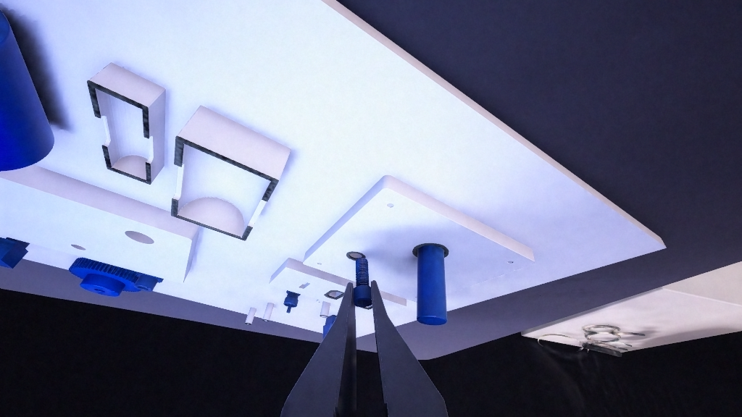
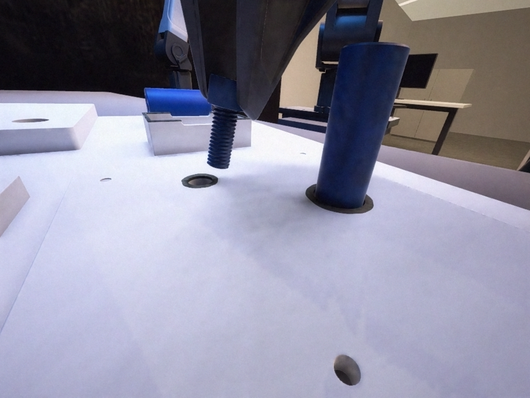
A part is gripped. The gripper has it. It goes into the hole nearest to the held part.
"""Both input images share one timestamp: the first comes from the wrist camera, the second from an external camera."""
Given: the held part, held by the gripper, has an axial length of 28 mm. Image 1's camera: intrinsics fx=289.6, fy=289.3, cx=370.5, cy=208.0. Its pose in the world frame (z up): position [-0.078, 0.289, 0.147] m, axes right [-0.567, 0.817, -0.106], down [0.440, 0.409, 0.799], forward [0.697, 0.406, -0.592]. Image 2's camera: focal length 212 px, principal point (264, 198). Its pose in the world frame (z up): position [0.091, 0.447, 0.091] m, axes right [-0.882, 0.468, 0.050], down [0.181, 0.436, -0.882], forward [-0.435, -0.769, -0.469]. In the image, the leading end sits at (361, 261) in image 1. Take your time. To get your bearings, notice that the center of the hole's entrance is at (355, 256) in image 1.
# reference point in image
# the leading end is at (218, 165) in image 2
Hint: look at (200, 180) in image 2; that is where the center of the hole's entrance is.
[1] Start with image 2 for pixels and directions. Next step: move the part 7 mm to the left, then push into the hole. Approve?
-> No. Swing the part's back end 11° to the left, pivoting on its leading end. Then make that move, and guide it straight in.

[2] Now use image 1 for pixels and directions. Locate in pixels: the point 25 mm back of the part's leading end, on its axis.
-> (363, 297)

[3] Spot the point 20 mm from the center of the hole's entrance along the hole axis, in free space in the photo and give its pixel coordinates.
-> (351, 284)

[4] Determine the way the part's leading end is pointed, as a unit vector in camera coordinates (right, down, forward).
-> [-0.05, -0.73, 0.68]

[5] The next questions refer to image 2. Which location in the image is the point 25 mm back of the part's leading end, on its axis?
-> (229, 90)

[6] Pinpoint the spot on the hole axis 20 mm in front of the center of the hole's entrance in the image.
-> (194, 123)

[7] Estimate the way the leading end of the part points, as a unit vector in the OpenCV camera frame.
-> [-0.24, 0.87, 0.43]

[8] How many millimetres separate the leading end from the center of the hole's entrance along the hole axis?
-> 5 mm

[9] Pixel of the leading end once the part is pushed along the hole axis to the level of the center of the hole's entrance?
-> (218, 179)

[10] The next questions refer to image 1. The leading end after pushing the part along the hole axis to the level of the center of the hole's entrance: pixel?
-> (362, 253)

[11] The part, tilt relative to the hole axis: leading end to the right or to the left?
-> left

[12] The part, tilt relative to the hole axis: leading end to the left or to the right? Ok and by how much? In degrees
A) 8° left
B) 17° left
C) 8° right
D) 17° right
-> A

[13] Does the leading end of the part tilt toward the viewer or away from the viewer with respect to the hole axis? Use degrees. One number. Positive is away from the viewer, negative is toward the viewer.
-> 7

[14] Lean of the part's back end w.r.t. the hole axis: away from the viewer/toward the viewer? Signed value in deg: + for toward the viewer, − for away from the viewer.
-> 7
